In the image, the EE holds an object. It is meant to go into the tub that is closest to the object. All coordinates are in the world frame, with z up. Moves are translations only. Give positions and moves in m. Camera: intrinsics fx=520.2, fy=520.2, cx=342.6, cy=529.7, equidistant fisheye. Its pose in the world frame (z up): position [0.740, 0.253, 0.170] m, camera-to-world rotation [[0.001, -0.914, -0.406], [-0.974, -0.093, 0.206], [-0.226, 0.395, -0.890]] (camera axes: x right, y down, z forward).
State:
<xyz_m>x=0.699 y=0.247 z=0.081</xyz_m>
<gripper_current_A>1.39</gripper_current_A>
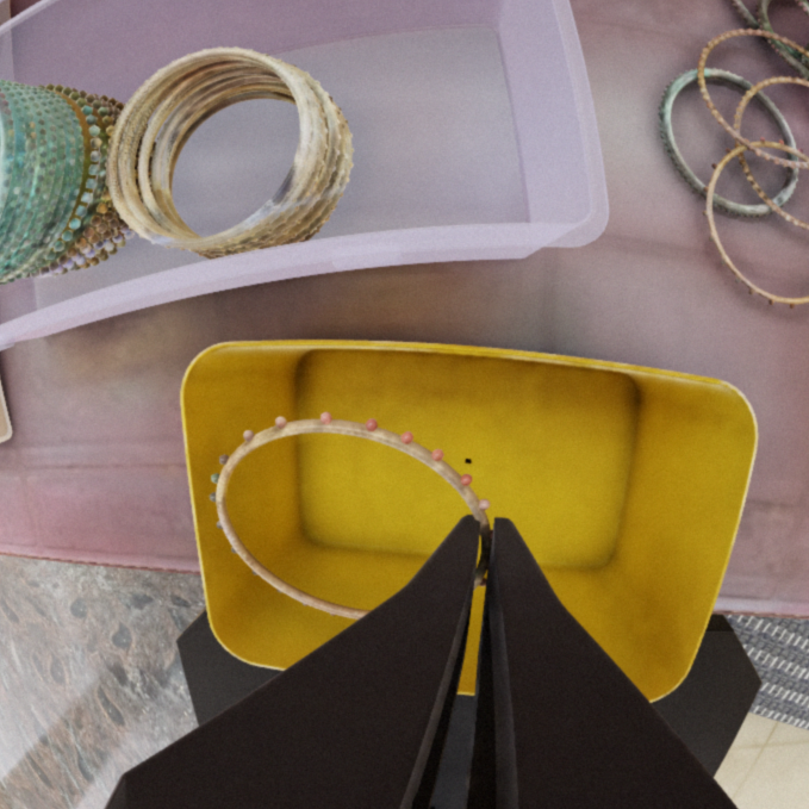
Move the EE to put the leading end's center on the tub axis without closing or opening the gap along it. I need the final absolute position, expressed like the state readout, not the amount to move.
x=0.694 y=0.225 z=0.081
